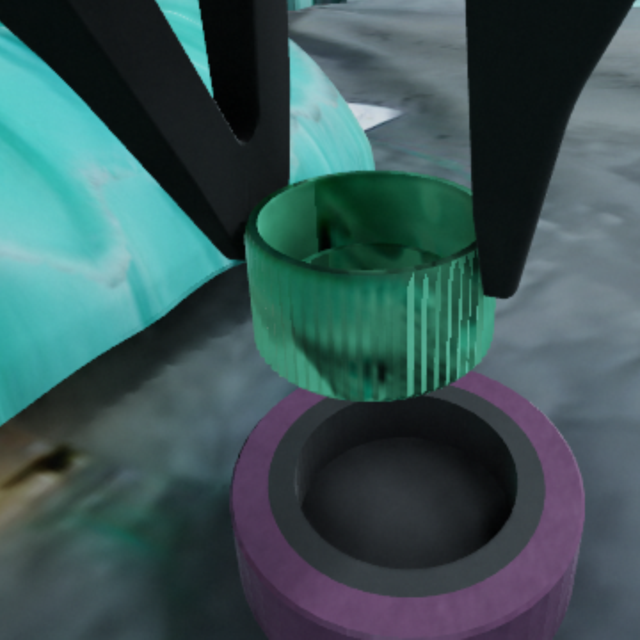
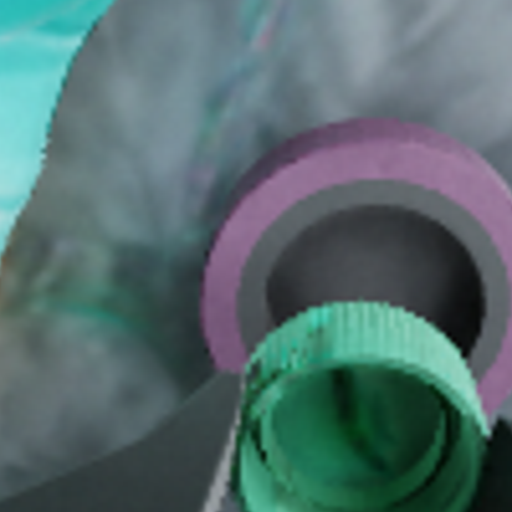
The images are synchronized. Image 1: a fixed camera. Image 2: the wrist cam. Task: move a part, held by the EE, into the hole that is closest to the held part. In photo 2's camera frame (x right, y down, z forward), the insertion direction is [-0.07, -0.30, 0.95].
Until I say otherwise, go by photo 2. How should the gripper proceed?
Tilt the part's back end 3° farther from the camera, pivoting on its leading end. Move the part 4 mm right and 2 mm closer to the camera. Then slide it straight in.
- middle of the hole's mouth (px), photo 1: (405, 469)
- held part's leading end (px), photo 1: (374, 329)
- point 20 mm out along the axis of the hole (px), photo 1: (405, 367)
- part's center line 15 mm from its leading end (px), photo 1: (371, 229)
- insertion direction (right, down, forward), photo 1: [0.02, 0.88, 0.47]
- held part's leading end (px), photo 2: (355, 410)
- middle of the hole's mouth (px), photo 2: (374, 310)
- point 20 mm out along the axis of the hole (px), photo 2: (382, 369)
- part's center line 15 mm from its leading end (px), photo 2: (359, 465)
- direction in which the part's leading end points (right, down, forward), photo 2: [-0.06, -0.25, 0.97]
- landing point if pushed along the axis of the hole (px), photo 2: (347, 322)
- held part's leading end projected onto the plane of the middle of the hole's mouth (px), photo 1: (377, 478)
